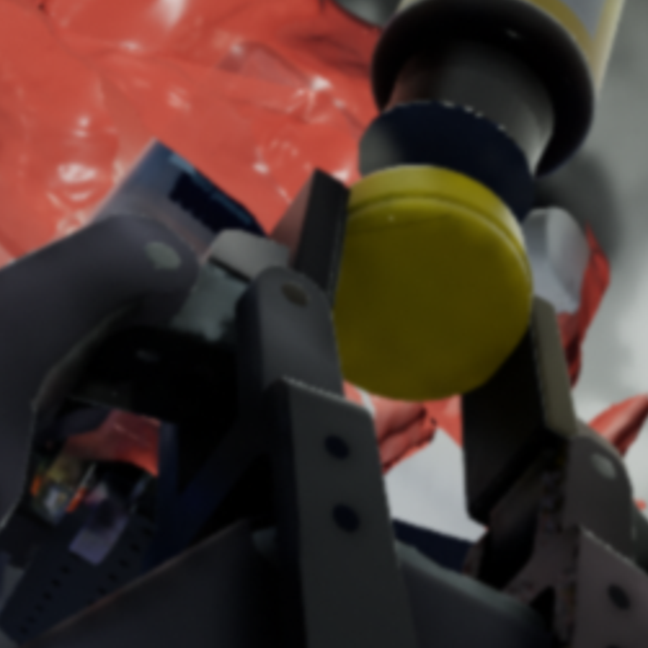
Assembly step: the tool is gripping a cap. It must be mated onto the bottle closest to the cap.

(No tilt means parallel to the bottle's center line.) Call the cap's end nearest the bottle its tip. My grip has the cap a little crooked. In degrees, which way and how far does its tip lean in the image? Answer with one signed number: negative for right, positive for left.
11°
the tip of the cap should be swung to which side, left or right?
right
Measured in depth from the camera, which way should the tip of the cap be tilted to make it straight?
Toward the camera
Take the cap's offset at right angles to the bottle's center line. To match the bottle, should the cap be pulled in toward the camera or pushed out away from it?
Pulled in
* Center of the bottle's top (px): [444, 177]
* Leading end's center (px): [417, 263]
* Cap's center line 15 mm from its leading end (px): [415, 311]
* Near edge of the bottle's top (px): [471, 110]
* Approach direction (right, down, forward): [0.27, -0.57, 0.78]
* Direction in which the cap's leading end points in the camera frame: [0.00, -0.37, 0.93]
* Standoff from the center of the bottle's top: 19.5 mm
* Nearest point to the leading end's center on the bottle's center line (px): [414, 246]
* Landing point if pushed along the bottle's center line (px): [446, 193]
